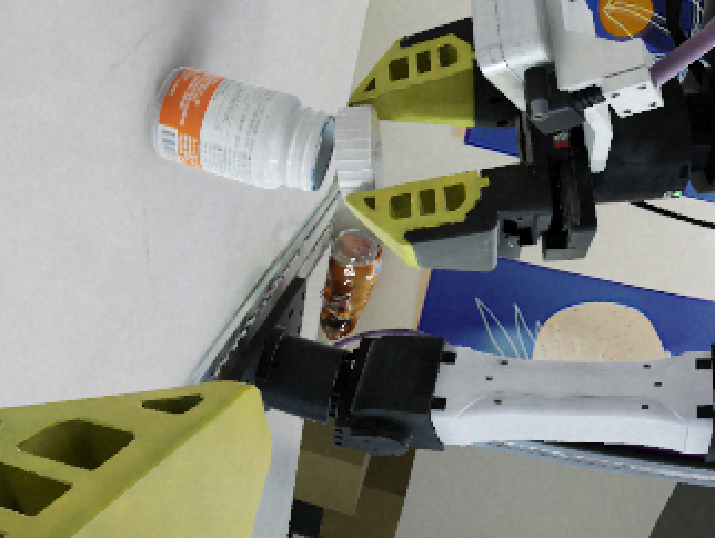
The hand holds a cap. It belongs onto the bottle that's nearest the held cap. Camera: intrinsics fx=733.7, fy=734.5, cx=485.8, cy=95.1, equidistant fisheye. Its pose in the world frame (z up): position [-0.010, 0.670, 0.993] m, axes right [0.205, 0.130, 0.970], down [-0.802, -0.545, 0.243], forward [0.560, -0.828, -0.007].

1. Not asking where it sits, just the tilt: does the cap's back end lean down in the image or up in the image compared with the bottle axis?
Up
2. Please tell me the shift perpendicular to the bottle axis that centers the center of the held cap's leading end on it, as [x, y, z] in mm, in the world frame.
[-0.7, -1.5, 0.0]
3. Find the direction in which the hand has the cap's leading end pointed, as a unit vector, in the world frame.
[-0.28, -0.14, -0.95]
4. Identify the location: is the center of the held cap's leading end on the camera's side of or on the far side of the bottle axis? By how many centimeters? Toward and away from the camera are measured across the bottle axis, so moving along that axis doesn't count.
Unclear from this view: probably between 1.7 cm to the camera's side and 0.4 cm to the far side. I'd look again from closer, or from another side.
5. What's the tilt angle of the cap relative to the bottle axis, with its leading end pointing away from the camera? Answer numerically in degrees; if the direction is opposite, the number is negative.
0
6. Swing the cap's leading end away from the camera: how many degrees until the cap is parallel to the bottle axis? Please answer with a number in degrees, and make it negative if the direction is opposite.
0
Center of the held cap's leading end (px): [343, 155]
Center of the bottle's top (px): [325, 153]
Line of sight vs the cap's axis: 80 deg
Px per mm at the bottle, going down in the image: 2.3
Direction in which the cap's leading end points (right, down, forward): [-1.00, 0.07, -0.03]
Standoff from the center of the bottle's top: 0.8 cm
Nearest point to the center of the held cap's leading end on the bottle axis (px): [342, 158]
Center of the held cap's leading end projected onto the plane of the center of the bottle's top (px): [325, 150]
